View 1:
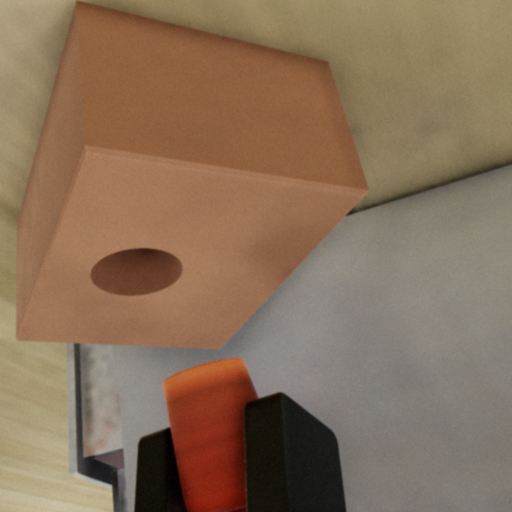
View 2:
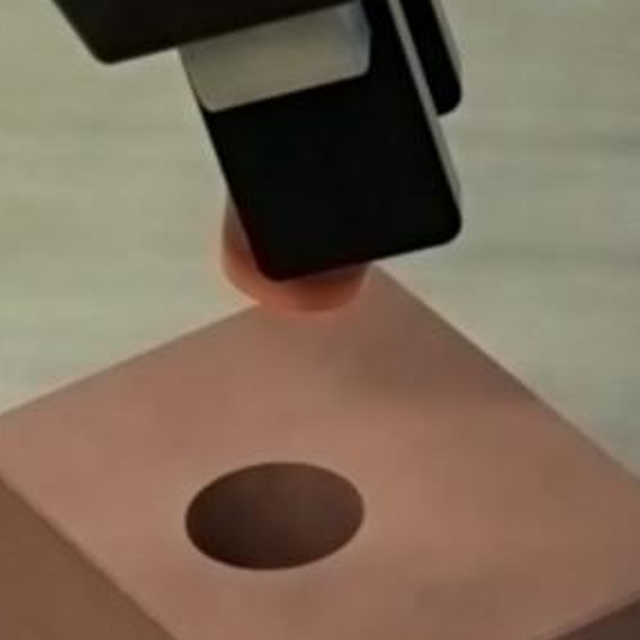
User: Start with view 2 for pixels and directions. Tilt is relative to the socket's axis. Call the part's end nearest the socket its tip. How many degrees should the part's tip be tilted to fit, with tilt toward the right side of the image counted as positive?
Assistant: 15°
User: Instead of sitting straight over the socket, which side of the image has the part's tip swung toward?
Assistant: Left
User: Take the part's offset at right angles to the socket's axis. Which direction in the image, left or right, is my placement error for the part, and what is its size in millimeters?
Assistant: Right, 4 mm
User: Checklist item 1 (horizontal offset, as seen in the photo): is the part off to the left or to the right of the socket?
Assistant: Right
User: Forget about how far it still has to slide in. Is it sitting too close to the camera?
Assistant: No
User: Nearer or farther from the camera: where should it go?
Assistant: nearer
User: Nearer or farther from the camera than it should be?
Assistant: farther
